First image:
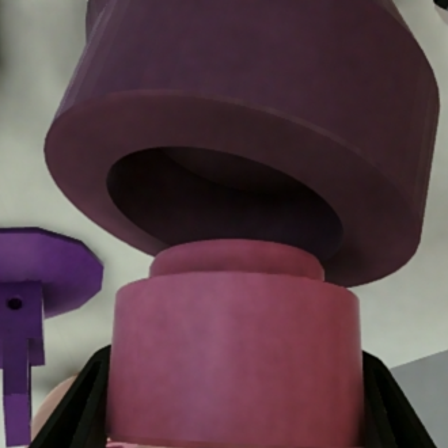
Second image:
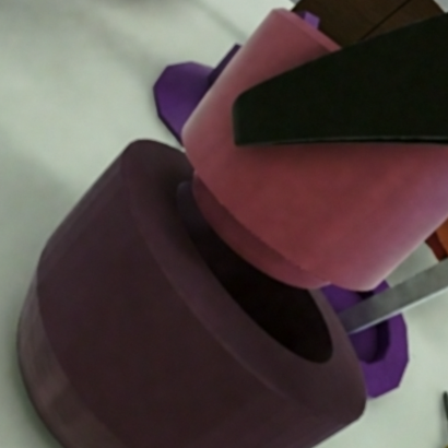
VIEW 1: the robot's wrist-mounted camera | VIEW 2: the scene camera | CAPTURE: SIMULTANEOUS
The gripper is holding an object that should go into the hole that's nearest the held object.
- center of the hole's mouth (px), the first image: [220, 218]
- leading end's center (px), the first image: [235, 265]
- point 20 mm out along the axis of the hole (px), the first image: [204, 275]
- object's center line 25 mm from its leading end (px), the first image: [233, 341]
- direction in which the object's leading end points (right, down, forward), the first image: [0.05, -0.96, 0.27]
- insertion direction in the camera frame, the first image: [0.28, -0.90, 0.32]
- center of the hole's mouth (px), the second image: [260, 267]
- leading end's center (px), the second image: [264, 225]
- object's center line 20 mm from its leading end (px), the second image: [303, 178]
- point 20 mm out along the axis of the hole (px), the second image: [306, 229]
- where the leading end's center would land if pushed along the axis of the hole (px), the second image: [238, 247]
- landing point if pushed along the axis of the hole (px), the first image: [243, 234]
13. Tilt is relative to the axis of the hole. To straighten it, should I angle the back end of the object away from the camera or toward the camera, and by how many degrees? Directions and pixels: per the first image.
Toward the camera, 4 degrees
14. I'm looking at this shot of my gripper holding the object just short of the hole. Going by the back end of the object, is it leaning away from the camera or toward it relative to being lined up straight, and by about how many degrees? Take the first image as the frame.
Away from the camera, 4°
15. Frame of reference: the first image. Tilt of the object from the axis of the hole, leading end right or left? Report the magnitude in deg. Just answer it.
14 degrees left
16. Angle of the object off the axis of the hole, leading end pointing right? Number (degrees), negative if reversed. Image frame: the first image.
-14
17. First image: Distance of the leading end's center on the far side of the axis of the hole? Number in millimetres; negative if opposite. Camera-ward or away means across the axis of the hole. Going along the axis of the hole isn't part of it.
7.3
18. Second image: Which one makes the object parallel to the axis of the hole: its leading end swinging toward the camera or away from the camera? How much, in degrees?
11 degrees toward
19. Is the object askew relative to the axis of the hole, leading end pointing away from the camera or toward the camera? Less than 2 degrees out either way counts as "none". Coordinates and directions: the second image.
away
